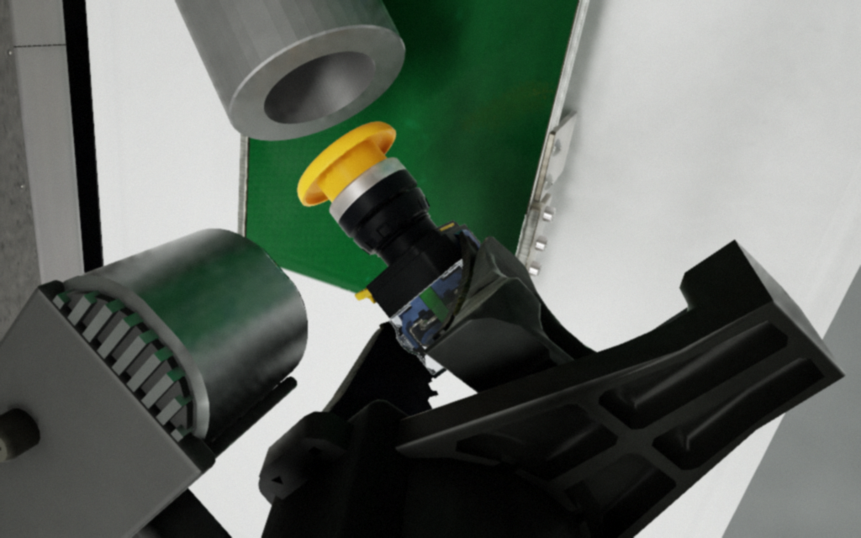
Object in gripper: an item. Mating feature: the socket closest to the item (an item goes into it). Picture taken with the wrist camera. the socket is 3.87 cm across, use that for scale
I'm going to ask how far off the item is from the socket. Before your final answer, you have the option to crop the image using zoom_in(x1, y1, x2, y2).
zoom_in(100, 0, 590, 490)
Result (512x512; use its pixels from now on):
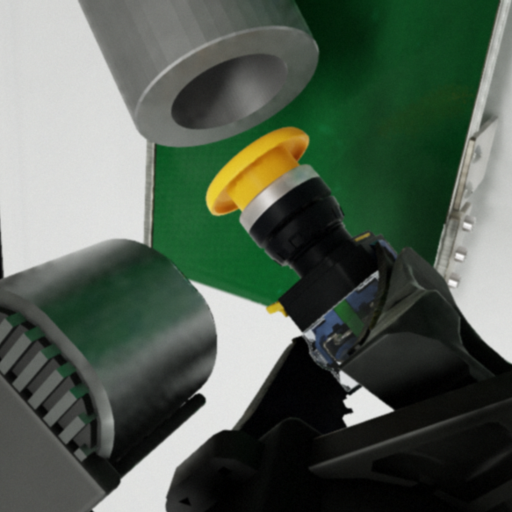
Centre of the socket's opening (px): (230, 94)
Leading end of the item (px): (250, 162)
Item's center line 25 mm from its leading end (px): (299, 224)
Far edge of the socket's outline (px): (242, 118)
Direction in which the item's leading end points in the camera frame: [-0.62, -0.78, 0.07]
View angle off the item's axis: 73.0°
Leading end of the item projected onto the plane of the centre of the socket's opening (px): (221, 103)
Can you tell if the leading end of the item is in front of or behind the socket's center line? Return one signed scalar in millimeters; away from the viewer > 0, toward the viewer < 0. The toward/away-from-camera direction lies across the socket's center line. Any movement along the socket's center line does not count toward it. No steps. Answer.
3.0
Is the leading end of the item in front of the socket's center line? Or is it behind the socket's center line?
Behind
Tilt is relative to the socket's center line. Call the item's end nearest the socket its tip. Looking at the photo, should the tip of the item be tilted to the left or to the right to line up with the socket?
To the right.
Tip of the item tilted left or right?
Left
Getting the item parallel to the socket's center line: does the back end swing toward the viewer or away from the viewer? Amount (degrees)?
3.5° toward
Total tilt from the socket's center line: 13.0°
